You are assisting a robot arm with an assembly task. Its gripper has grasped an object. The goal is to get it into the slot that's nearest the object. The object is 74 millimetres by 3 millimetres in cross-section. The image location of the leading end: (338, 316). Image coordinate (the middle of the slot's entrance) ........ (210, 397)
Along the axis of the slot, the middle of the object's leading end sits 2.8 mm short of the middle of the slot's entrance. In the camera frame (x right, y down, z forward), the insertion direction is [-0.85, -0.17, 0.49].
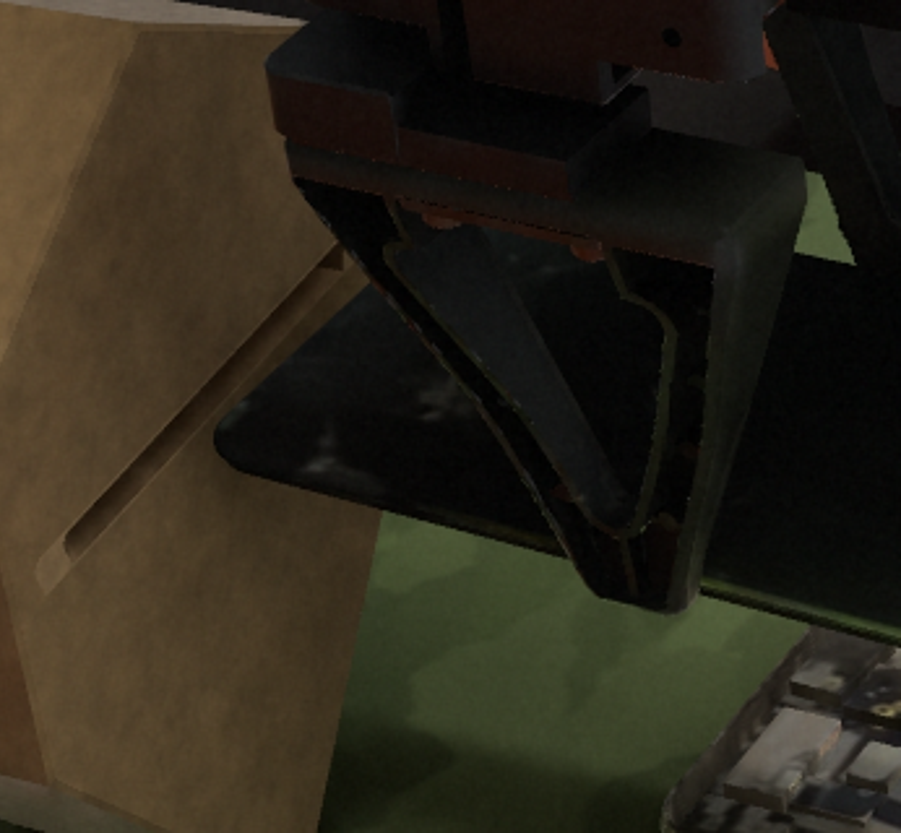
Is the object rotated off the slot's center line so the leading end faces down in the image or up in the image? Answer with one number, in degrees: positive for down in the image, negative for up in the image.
-3
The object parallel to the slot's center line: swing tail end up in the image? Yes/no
Yes
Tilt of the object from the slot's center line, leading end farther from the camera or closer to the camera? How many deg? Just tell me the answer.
Farther, 4°
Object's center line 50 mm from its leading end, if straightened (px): (656, 374)
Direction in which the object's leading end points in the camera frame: [-0.81, -0.21, 0.55]
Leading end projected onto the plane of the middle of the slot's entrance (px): (321, 313)
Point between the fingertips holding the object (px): (788, 444)
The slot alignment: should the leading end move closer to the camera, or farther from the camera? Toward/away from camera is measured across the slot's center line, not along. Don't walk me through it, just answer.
Closer
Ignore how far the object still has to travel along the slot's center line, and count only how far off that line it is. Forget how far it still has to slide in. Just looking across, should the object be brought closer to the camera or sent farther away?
closer
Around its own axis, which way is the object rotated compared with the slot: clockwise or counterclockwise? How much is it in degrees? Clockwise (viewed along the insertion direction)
0°
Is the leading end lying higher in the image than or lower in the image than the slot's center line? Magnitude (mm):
Higher, 14 mm
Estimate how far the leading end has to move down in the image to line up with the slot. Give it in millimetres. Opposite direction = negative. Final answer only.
14
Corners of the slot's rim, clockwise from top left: (340, 239), (345, 268), (68, 568), (61, 538)
